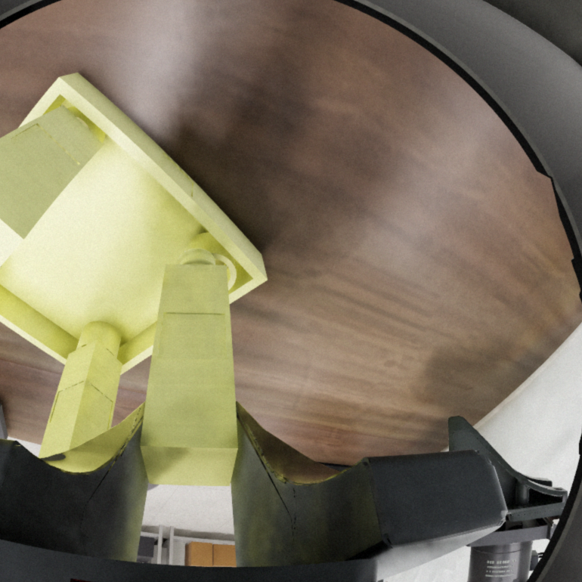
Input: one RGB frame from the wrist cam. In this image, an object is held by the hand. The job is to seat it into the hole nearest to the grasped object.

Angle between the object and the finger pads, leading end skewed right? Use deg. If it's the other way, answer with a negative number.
-1

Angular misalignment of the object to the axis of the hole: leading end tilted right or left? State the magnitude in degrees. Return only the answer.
0°

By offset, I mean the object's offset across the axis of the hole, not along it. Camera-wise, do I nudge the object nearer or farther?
farther

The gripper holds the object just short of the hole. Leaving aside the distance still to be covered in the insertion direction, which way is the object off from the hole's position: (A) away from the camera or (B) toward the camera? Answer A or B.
B

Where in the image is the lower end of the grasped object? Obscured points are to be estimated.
(197, 262)

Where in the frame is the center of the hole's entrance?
(209, 275)

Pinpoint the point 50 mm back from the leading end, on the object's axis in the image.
(194, 320)

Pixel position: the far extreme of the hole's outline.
(209, 292)

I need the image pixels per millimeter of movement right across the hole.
1.7

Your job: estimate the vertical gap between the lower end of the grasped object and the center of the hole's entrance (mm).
4.1 mm

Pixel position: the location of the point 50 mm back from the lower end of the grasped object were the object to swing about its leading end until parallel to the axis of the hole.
(195, 320)
